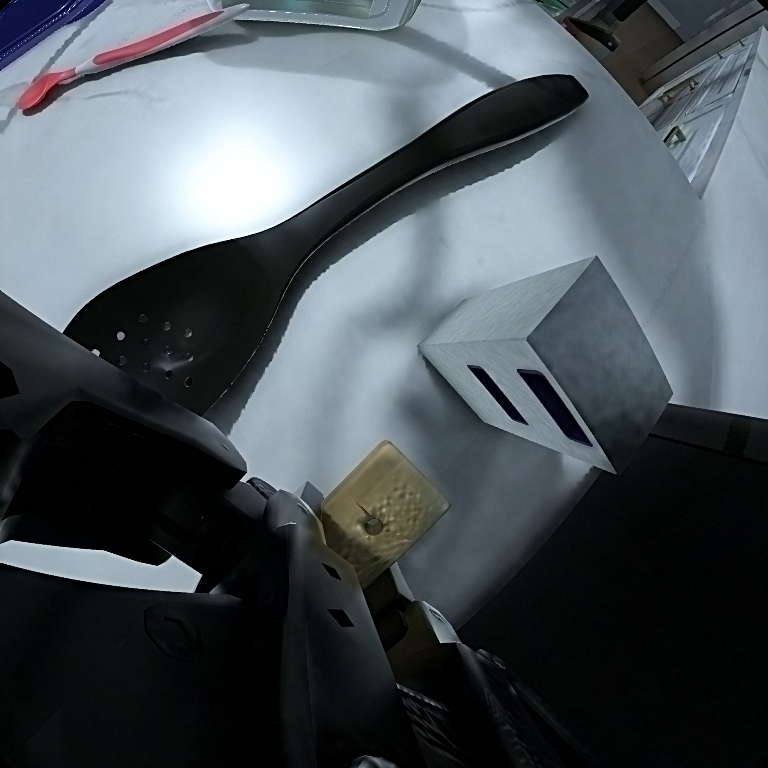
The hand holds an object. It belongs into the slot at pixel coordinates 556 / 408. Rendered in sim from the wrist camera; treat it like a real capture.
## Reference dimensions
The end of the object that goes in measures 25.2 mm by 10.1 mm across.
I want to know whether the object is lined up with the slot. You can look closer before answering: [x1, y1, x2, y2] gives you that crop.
[300, 160, 690, 550]
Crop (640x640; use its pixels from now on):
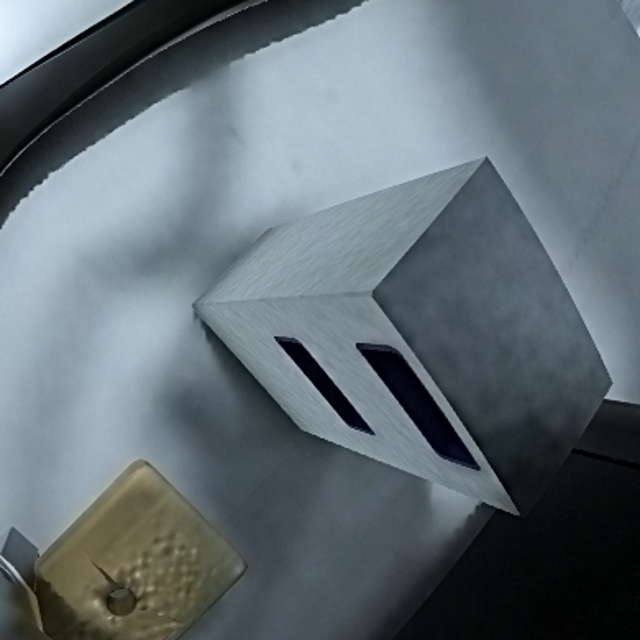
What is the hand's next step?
Turn the object 9° clockwise, as seen from its back end. Move the object 16.0 mm right and 2.4 mm towards the camera. Then push it straight in.
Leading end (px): [196, 508]
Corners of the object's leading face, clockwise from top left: [140, 453], [239, 550], [254, 565], [146, 460]
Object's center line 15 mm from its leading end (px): [131, 572]
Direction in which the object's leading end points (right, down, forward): [0.71, -0.70, 0.09]
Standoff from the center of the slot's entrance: 37.5 mm
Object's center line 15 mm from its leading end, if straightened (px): [131, 572]
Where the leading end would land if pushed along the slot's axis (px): [348, 349]
